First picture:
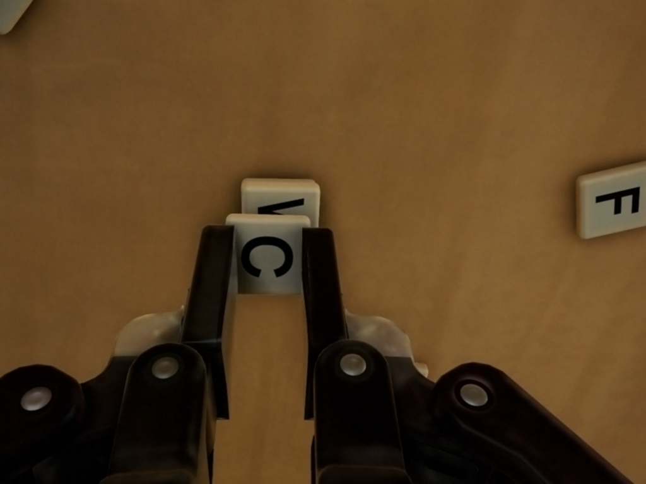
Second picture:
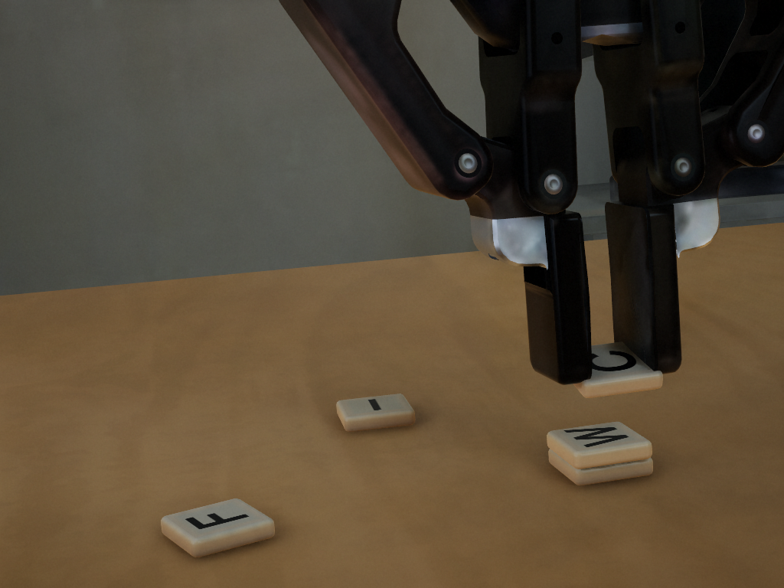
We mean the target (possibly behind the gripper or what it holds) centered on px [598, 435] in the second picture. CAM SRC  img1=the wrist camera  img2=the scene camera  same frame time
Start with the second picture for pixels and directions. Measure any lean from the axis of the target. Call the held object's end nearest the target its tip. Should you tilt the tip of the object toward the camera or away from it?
toward
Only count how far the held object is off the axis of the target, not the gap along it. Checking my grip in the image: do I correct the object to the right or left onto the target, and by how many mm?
Left, 2.9 mm
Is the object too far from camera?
Yes
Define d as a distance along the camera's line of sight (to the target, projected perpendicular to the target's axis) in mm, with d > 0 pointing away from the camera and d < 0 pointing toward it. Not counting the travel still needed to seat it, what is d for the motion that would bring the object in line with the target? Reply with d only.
-1.0
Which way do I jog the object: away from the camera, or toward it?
toward
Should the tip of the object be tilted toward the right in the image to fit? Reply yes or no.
yes
